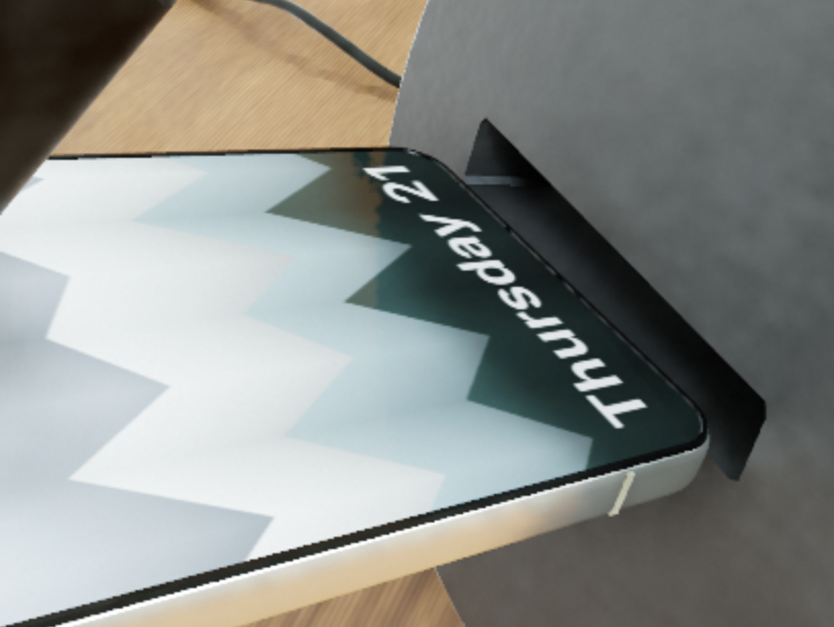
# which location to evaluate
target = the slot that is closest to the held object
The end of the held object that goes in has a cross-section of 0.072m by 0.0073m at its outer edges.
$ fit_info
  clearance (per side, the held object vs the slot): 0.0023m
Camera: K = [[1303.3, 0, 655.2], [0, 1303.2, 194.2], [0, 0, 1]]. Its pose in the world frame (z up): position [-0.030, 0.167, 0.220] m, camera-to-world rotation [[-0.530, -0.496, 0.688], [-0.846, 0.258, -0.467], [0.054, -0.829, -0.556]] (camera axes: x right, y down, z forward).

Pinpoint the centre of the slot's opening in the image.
(592, 275)

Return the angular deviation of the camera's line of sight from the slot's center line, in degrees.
54

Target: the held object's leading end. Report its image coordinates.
(558, 295)

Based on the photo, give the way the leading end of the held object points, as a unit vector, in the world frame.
[0.14, -0.94, -0.32]

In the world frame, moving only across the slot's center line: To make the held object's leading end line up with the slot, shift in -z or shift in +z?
+z

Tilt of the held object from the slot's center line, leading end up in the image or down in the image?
up

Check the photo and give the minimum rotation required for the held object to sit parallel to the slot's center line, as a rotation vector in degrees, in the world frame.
[0, 3, -8]

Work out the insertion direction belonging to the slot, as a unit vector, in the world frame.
[0.00, -0.95, -0.32]

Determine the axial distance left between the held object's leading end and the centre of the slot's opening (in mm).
4.7

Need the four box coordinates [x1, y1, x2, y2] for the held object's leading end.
[426, 153, 722, 468]

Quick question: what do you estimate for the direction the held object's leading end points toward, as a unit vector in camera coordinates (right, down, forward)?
[0.70, -0.05, 0.71]

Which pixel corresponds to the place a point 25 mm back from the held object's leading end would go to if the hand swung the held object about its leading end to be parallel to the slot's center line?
(392, 300)

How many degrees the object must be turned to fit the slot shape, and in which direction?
2° counterclockwise

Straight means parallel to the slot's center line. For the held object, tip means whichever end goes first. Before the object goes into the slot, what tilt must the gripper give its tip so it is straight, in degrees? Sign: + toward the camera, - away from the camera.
+7°

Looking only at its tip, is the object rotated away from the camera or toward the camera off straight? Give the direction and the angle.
Away from the camera, 7°

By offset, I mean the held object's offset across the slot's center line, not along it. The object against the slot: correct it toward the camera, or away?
toward the camera

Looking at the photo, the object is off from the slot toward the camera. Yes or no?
No

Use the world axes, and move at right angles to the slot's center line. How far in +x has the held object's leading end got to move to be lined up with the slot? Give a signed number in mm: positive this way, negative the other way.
0.1

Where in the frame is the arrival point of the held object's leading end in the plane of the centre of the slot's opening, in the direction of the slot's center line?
(586, 294)

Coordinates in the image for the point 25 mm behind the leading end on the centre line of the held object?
(405, 315)

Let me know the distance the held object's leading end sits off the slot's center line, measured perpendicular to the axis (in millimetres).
3.1
